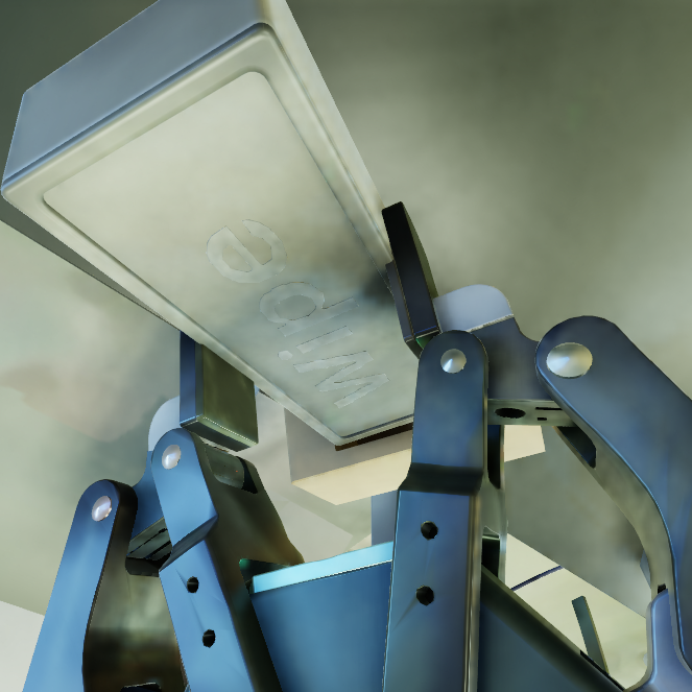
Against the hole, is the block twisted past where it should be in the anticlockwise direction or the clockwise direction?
anticlockwise
